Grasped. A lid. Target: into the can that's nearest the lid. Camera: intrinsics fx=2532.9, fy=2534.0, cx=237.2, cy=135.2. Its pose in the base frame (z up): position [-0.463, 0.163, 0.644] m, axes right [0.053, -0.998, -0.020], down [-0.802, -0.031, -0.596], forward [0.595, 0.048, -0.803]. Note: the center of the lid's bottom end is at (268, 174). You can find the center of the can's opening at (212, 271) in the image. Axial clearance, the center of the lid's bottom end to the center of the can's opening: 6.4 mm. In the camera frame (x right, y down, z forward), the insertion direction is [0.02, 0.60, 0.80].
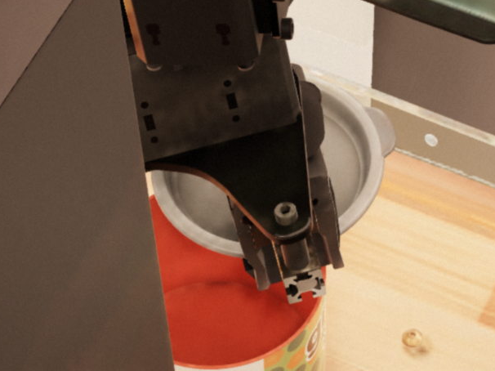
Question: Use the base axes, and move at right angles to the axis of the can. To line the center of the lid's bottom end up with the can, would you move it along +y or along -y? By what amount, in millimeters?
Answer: +y, 14 mm
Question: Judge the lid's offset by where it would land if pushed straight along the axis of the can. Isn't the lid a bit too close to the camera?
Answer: No
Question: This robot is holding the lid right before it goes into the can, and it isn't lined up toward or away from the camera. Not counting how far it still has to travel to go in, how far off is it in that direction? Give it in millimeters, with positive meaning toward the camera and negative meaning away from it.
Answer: -28 mm
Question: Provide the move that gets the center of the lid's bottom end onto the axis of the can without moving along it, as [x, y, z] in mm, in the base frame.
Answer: [-29.3, 14.4, 0.0]
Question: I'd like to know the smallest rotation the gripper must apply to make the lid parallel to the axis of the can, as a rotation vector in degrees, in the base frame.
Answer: [4, -2, 0]
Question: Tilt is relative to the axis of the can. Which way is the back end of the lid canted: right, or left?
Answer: It's canted left.
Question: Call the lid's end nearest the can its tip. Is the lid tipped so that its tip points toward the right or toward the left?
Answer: Its tip points toward the right.
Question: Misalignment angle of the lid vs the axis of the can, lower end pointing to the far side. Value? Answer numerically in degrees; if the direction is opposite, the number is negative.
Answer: -2
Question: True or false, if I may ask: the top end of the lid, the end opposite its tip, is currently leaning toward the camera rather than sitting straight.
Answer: False
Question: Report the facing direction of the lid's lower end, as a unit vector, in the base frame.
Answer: [-0.03, -0.06, -1.00]
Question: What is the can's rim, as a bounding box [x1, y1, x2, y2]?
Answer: [103, 182, 321, 364]
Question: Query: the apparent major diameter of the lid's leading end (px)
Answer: 196 px
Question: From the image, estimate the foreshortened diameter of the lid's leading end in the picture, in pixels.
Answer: 155 px
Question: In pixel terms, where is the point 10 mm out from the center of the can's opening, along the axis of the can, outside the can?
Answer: (211, 251)
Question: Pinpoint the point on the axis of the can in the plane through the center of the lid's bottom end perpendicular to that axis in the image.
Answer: (211, 258)
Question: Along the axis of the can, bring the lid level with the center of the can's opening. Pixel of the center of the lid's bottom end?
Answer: (268, 187)
